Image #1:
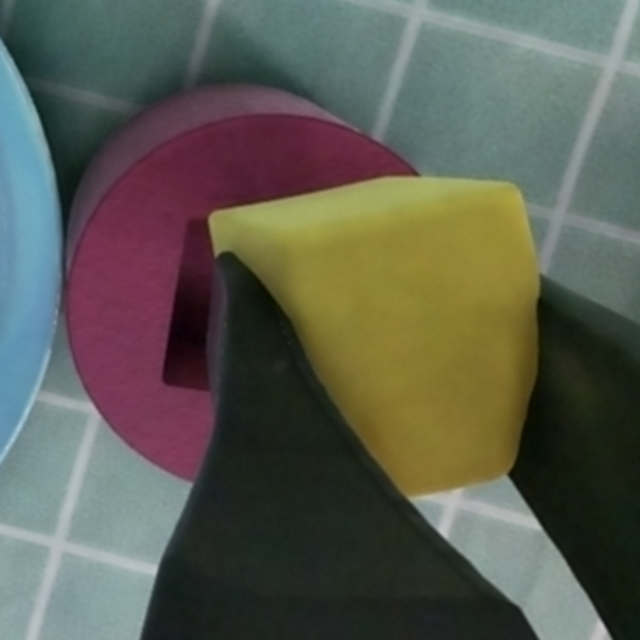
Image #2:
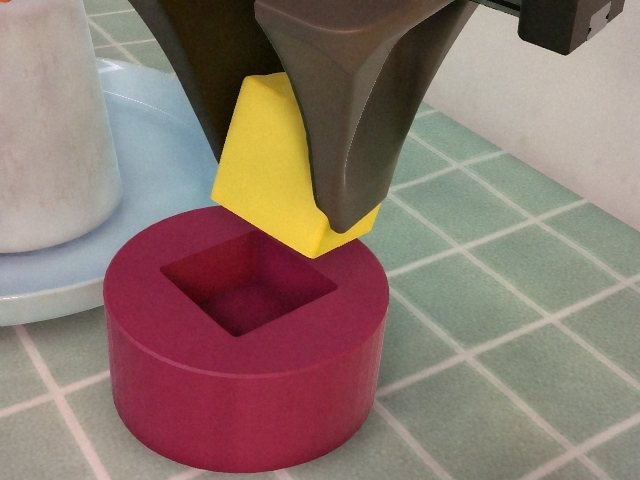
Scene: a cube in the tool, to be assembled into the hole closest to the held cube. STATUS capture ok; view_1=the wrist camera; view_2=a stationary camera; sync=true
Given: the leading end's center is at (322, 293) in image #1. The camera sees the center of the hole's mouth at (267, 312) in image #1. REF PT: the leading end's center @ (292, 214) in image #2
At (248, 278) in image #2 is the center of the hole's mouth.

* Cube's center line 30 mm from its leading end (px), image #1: (421, 334)
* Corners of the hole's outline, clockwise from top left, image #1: (187, 210), (377, 235), (344, 411), (160, 386)
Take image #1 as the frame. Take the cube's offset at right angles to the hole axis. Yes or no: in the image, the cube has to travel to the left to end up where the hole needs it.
Yes
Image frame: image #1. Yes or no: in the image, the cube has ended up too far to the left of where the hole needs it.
No
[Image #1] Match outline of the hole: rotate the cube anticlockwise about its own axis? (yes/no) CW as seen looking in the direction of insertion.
No
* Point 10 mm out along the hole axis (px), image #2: (249, 248)
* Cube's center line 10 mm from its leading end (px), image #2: (304, 182)
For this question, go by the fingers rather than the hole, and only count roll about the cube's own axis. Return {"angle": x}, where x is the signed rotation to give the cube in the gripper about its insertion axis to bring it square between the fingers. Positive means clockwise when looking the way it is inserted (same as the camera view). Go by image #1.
{"angle": 8.9}
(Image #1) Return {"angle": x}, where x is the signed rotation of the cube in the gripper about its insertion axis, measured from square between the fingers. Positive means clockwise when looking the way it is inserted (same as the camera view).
{"angle": -8.9}
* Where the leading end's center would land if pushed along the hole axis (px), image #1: (291, 252)
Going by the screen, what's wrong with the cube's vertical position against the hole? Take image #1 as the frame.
It's high
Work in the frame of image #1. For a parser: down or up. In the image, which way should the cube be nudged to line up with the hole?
down
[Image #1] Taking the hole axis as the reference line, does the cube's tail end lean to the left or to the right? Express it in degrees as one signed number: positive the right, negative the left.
+5.6
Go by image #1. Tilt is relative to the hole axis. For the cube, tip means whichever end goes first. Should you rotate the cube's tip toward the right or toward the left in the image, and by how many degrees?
Toward the right, 5.6°
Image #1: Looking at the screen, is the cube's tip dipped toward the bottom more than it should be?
Yes
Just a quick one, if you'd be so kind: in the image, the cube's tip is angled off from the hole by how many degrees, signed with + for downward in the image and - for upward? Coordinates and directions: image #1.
+15.5°
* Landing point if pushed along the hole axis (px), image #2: (289, 267)
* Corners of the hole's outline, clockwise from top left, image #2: (156, 269), (259, 227), (340, 287), (234, 339)
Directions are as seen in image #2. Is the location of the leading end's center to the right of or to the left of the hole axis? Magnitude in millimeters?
Right, 11.5 mm
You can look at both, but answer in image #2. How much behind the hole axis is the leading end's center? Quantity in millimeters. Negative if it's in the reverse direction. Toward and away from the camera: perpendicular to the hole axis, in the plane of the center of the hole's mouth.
+6.1
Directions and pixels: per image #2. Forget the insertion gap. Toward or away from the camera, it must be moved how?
Toward the camera
